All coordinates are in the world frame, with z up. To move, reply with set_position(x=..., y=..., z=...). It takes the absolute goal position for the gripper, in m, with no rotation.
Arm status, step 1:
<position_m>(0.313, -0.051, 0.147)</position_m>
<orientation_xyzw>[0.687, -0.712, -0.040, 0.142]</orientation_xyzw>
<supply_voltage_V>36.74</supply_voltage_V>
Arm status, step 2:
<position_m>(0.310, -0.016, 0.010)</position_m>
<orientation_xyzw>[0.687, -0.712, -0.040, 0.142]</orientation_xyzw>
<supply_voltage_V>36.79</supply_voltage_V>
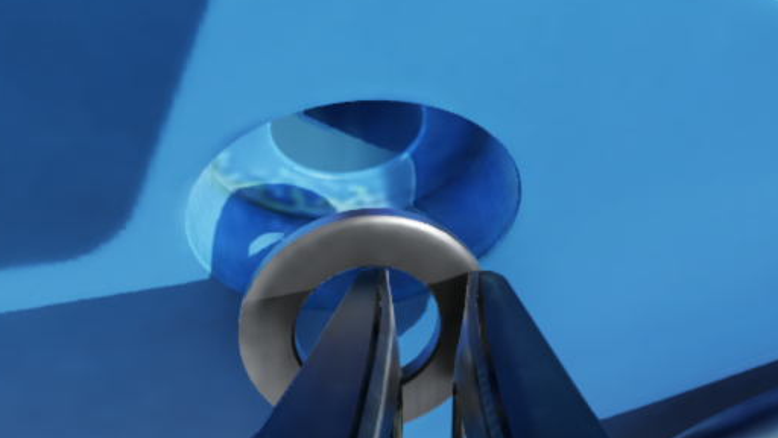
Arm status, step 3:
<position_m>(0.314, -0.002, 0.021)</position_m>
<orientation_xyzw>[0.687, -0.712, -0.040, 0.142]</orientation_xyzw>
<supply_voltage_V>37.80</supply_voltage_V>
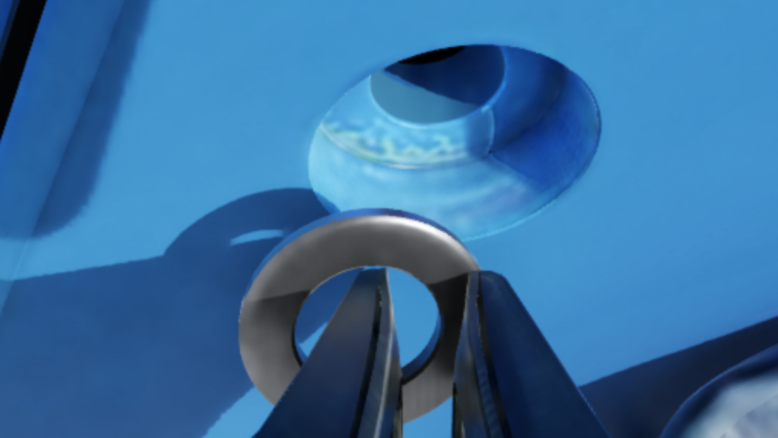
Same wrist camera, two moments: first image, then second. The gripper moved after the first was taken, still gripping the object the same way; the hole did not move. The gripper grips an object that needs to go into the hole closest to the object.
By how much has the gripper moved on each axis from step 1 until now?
(0.001, 0.049, -0.126)

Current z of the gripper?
0.021
